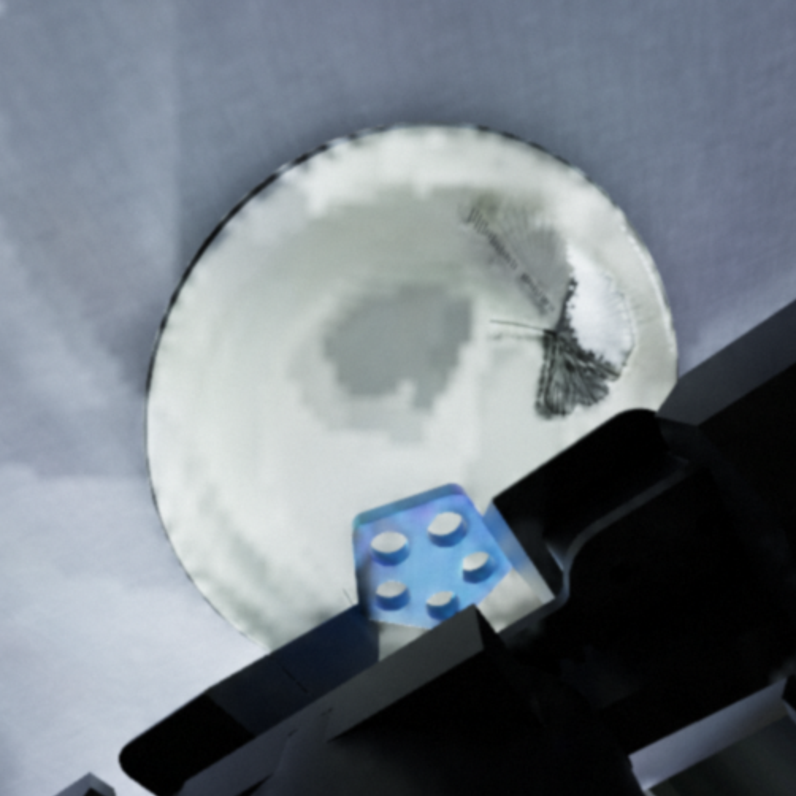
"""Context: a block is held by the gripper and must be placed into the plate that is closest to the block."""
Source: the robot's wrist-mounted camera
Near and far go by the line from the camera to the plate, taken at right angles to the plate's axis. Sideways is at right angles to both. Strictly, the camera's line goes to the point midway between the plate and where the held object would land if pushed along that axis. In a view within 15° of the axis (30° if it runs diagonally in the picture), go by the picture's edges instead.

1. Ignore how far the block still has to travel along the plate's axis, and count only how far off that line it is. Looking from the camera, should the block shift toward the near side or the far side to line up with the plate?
Near side
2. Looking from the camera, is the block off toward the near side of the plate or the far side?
Far side
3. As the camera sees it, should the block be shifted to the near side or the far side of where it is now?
the near side
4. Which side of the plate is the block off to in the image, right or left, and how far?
Left, 21 mm
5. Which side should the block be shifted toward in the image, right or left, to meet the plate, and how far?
Right, 21 mm
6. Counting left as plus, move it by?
-21 mm
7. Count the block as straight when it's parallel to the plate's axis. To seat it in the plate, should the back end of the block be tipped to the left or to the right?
right
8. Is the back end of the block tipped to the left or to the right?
left
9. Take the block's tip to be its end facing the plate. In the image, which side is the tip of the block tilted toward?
Right
